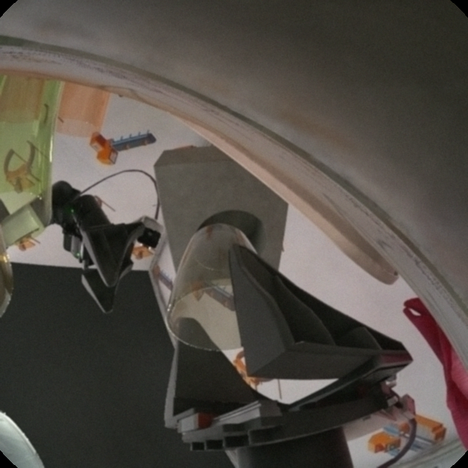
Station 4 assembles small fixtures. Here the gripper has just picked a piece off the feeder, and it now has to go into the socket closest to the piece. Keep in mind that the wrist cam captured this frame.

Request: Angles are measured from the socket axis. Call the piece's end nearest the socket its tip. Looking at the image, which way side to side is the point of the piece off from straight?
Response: Right

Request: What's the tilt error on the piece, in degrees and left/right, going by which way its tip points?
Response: 2.0° right

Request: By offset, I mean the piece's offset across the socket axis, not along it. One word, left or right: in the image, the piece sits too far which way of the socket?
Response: left

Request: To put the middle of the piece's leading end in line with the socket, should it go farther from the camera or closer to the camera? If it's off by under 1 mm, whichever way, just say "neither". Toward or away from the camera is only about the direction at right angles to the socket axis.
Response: Farther

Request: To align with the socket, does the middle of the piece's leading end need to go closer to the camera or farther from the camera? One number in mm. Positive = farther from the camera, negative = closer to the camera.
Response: 4
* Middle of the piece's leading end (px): (219, 249)
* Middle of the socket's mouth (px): (231, 242)
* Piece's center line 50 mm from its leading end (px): (221, 291)
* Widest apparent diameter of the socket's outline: 74 px
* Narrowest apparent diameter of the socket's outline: 58 px
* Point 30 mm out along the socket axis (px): (235, 263)
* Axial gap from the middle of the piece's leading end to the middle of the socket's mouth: 13 mm
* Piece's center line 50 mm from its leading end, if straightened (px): (224, 292)
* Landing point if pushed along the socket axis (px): (217, 241)
